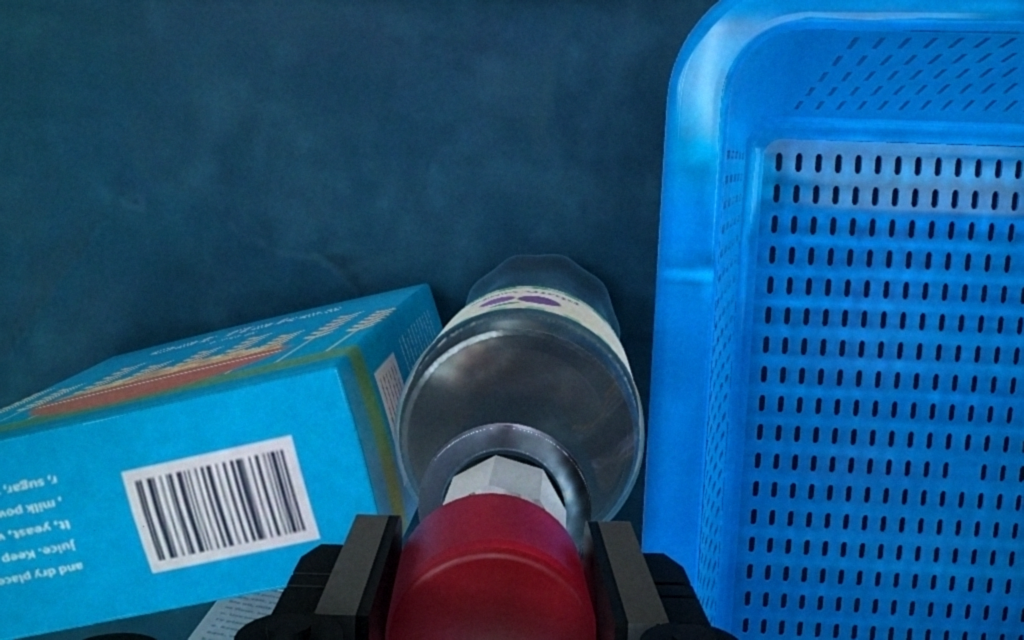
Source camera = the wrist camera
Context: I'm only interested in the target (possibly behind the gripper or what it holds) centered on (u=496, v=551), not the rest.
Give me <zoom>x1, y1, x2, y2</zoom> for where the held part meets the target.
<zoom>320, 350, 610, 640</zoom>
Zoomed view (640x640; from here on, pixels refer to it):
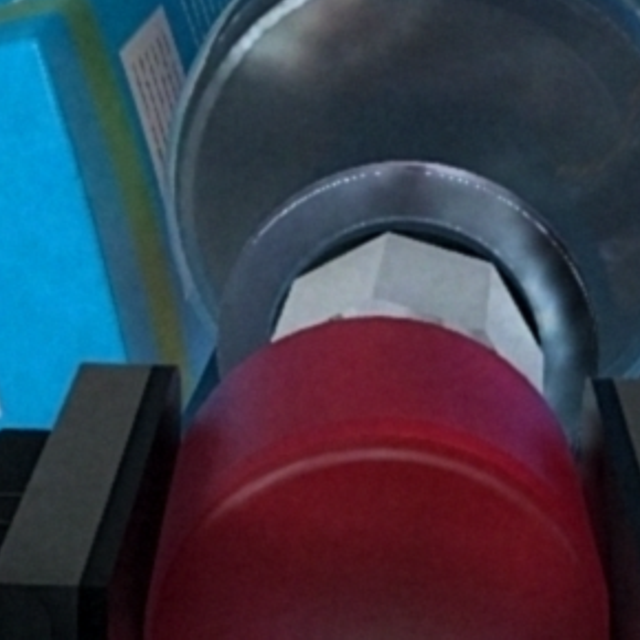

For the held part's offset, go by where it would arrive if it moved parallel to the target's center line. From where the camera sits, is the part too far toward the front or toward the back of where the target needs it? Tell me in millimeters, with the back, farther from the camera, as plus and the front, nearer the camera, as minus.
-2.0 mm

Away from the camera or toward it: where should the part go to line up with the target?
Away from it

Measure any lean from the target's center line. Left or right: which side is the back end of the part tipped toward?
Right

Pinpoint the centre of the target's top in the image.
(388, 443)

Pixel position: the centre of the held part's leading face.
(374, 513)

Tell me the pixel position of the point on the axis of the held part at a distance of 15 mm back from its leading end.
(377, 611)

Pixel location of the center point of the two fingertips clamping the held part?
(378, 538)

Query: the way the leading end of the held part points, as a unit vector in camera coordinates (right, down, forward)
[-0.03, -0.16, 0.99]

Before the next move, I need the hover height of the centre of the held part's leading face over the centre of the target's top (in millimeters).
17.5 mm

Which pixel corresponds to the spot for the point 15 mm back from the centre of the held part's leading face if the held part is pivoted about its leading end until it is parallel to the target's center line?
(355, 611)

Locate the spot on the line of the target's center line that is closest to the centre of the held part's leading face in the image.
(369, 539)

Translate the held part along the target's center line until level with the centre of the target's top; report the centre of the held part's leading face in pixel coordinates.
(393, 420)
